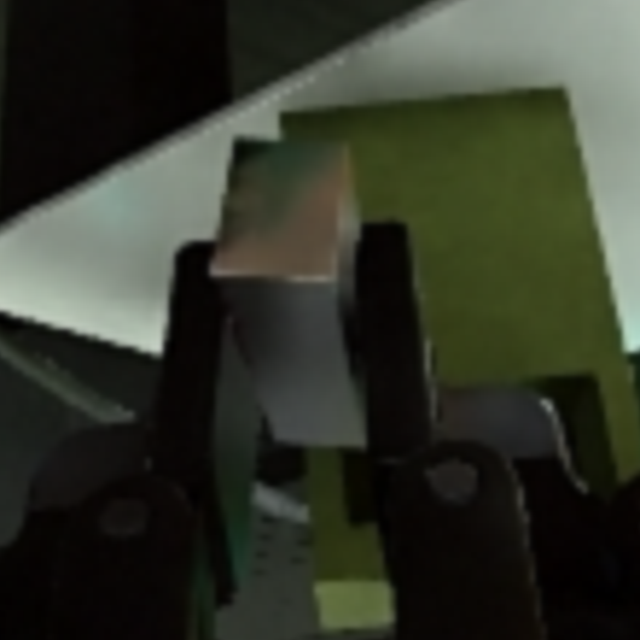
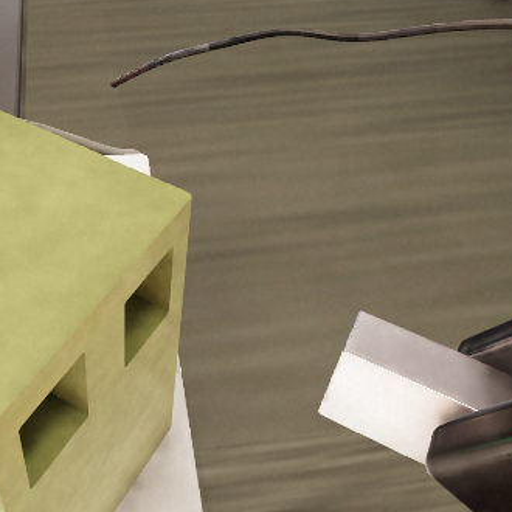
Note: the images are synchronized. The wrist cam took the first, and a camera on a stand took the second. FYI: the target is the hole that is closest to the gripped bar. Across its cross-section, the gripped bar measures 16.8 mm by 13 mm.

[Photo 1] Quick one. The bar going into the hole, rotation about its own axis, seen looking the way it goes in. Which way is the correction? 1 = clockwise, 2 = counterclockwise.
2
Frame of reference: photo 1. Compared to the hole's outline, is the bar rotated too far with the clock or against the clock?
with
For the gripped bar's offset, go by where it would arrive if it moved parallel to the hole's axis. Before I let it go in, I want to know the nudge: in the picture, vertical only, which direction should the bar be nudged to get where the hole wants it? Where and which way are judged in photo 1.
Down
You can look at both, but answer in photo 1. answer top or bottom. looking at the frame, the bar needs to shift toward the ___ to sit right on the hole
bottom
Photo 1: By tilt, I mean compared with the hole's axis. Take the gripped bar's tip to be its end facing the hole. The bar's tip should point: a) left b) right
a
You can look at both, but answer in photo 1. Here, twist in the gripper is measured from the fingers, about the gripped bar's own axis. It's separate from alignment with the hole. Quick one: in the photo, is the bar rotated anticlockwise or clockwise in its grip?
It's rotated clockwise in its grip.
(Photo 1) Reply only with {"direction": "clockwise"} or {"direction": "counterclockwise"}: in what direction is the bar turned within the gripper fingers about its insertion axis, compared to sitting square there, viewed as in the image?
{"direction": "clockwise"}
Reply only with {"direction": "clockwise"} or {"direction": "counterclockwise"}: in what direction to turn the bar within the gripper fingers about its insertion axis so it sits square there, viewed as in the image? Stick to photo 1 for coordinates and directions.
{"direction": "counterclockwise"}
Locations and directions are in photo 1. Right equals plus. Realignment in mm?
10.0 mm
